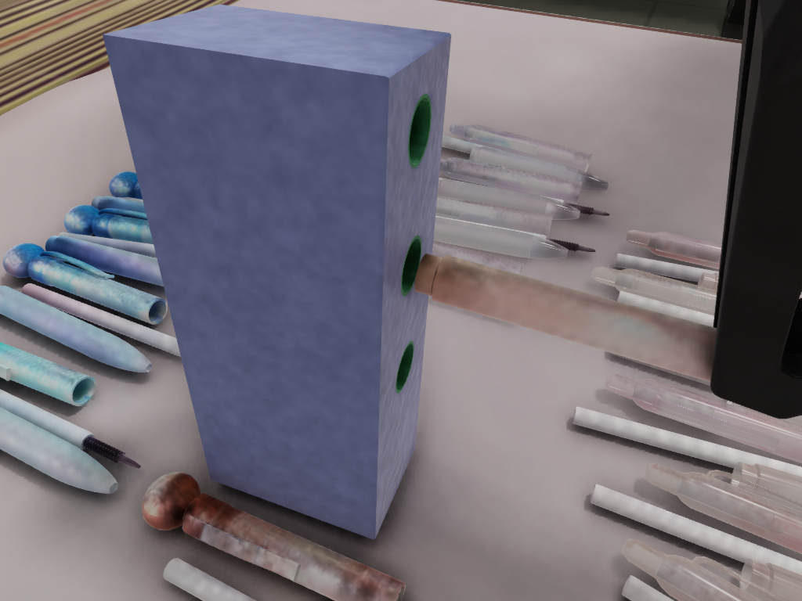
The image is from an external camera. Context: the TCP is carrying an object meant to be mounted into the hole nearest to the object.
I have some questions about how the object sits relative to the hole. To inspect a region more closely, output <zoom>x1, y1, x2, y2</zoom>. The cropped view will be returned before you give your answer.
<zoom>290, 160, 570, 440</zoom>
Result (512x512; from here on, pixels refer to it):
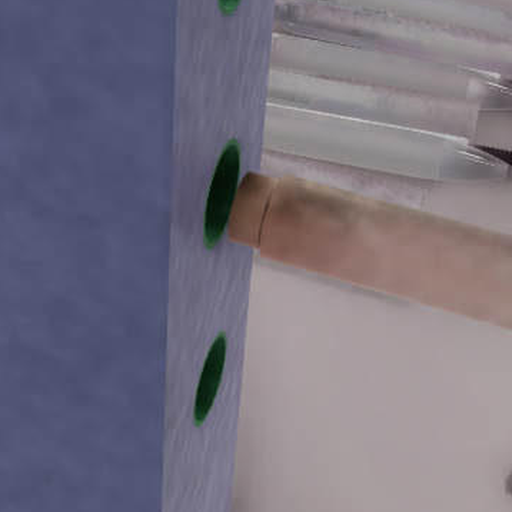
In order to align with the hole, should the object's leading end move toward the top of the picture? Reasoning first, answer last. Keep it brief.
Leading end at (240, 206), hole at (222, 194)
Gap along the axis ≈ 1.8 mm
Pushed straight in, it lands at (227, 203)
Its miss has a component of 8.0 px toward the bottom of the picture
Scale that way ≈ 7.99 px/mm
Offset = 8.0 / 7.99 = 1.0 mm
=> yes
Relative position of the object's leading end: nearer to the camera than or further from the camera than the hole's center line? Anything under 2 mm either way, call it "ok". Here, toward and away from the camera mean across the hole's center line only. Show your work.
Leading end at (240, 206), hole at (222, 194)
Gap along the axis ≈ 1.8 mm
Pushed straight in, it lands at (227, 203)
Its miss has a component of 7.0 px further from the camera
Scale that way ≈ 1.97 px/mm
Offset = 7.0 / 1.97 = 3.6 mm
=> further
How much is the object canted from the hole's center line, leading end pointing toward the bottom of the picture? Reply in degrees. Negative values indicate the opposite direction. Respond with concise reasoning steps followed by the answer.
Leading end at (240, 206)
30 mm back along its center line: (475, 272)
If it were straight, that would be at (478, 262)
The difference has a component of 10.5 px toward the bottom of the picture
At about 8.38 px/mm, that's 10.5 / 8.38 = 1.3 mm
Its rear end leans asin(1.3 / 30) = 2° that way, so its leading end points toward the top of the picture
=> -2
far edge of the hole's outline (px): (234, 197)
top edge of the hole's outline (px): (234, 144)
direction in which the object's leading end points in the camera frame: [-0.93, -0.28, 0.25]
